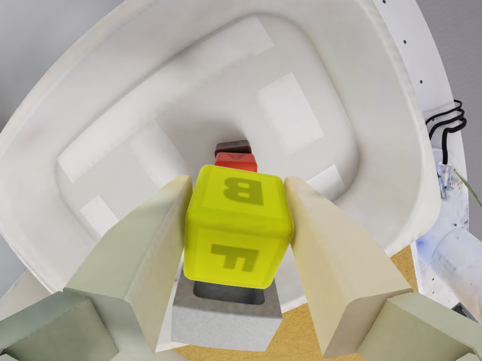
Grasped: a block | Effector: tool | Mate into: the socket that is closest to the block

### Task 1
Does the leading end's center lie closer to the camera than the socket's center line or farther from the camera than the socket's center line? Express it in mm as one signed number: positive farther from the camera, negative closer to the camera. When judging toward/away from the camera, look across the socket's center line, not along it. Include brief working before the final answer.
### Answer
Leading end at (228,255), socket at (229,277)
Gap along the axis ≈ 27.7 mm
Pushed straight in, it lands at (218,297)
Its miss has a component of 22.7 px closer to the camera
Scale that way ≈ 1.31 px/mm
Offset = 22.7 / 1.31 = 17.3 mm
=> -17.3

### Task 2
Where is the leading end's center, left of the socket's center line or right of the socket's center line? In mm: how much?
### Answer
left, 3.0 mm

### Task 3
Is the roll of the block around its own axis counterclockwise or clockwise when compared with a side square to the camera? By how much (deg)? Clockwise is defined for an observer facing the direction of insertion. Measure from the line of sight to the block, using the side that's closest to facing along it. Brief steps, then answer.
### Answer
Across its leading end, its midline runs from (190,249) to (265,260)
Square to the camera, that would run from (191,246) to (265,263)
So it's rolled about 7° counterclockwise
=> counterclockwise, 7 degrees

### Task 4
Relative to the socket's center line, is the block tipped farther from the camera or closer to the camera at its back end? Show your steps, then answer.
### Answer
If it were straight, the block would be seen about 53° from end-on
It's seen about 42° from end-on
Its back end leans 53 - 42 = 11° closer to the camera, so its leading end points farther from the camera
=> closer
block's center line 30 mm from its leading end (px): (241,200)
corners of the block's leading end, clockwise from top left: (196,224), (263,235), (268,291), (183,280)
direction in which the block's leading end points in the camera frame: [-0.18, 0.84, 0.51]
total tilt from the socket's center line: 11 degrees
